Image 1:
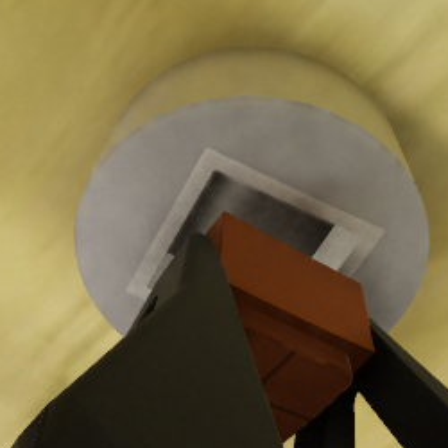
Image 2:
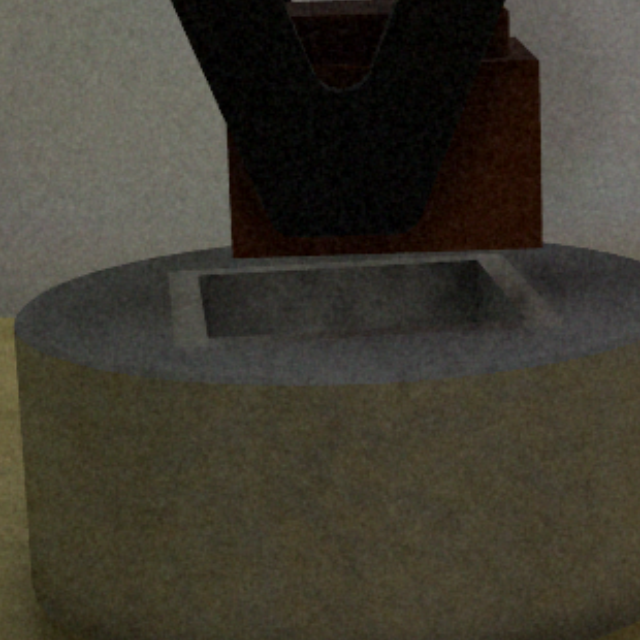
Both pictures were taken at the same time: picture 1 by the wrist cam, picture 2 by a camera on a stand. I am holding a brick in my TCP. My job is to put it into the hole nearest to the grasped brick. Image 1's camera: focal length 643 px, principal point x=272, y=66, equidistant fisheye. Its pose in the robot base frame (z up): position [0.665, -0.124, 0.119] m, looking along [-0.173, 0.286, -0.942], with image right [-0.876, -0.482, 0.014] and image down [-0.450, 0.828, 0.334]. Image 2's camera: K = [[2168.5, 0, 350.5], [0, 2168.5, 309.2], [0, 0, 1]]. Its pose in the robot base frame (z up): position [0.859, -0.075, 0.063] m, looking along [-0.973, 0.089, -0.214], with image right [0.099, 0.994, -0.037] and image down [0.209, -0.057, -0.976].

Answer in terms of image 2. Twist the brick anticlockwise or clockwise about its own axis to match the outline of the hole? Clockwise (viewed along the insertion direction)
Anticlockwise

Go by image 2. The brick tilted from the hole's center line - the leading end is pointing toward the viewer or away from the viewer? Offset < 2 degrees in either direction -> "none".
none

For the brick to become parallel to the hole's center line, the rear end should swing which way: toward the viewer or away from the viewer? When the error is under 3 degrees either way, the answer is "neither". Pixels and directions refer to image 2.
neither

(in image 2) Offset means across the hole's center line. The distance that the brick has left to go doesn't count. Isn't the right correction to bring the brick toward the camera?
Yes

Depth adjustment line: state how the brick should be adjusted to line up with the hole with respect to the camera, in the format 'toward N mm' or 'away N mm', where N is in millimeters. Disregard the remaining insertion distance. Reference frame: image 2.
toward 2.2 mm
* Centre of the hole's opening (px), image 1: x=251, y=264
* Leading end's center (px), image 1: x=249, y=303
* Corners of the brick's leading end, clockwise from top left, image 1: x=223, y=210, x=362, y=284, x=270, y=377, x=140, y=316
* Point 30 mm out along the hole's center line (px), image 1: x=248, y=371
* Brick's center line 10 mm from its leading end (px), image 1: x=249, y=338
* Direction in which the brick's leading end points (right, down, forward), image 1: [-0.03, -0.34, 0.94]
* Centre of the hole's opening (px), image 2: x=352, y=296
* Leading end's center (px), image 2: x=385, y=228
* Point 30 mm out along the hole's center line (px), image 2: x=341, y=19
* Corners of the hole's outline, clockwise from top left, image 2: x=197, y=275, x=477, y=259, x=526, y=319, x=207, y=338
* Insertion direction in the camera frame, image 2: [0.04, 0.98, 0.21]
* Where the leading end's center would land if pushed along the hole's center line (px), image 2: x=387, y=290
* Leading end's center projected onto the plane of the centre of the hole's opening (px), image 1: x=249, y=281
